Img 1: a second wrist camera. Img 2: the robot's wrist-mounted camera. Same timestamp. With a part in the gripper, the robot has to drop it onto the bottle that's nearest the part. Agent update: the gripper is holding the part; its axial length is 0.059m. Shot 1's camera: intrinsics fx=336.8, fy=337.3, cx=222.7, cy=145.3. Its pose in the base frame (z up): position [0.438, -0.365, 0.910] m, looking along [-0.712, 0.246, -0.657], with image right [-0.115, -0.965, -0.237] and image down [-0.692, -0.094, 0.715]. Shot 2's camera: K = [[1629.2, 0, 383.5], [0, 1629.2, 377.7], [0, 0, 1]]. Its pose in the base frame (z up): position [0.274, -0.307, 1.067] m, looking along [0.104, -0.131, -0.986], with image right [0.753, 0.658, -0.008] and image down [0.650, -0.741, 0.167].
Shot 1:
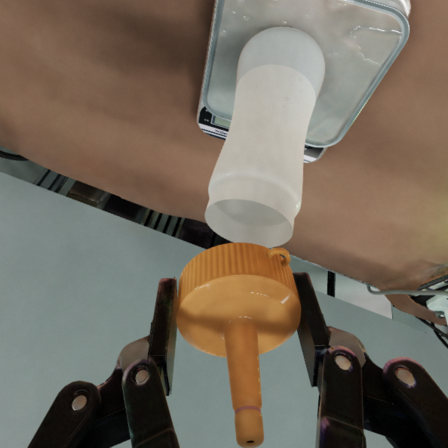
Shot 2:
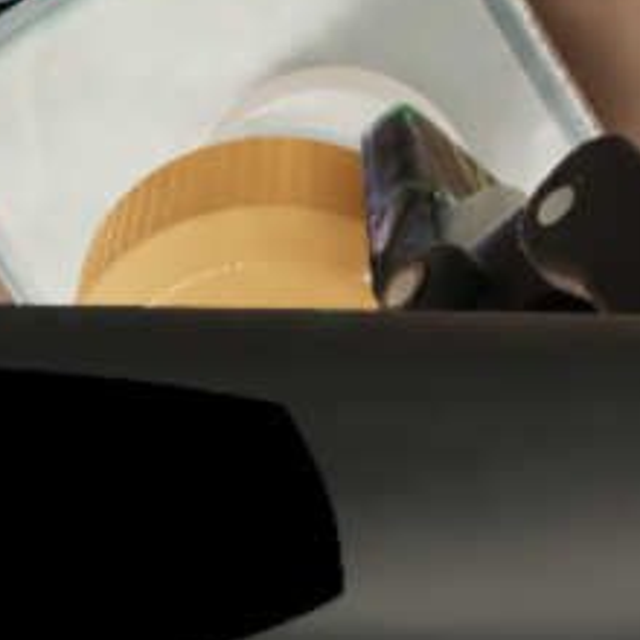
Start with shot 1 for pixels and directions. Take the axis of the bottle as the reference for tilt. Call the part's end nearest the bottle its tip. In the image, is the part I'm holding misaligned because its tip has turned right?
No
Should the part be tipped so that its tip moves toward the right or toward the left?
Its tip should move toward the right.
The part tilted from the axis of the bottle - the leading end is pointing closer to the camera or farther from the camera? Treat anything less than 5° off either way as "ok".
farther
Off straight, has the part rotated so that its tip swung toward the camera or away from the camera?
Away from the camera
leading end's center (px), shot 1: (236, 285)
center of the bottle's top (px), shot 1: (251, 204)
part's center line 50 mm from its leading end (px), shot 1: (247, 408)
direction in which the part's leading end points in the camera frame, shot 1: [-0.04, -0.46, 0.89]
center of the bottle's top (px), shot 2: (302, 273)
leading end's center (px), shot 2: (280, 315)
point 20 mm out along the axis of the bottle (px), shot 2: (295, 287)
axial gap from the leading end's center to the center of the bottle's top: 45 mm
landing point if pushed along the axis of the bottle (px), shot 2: (300, 279)
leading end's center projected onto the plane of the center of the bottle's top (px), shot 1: (253, 204)
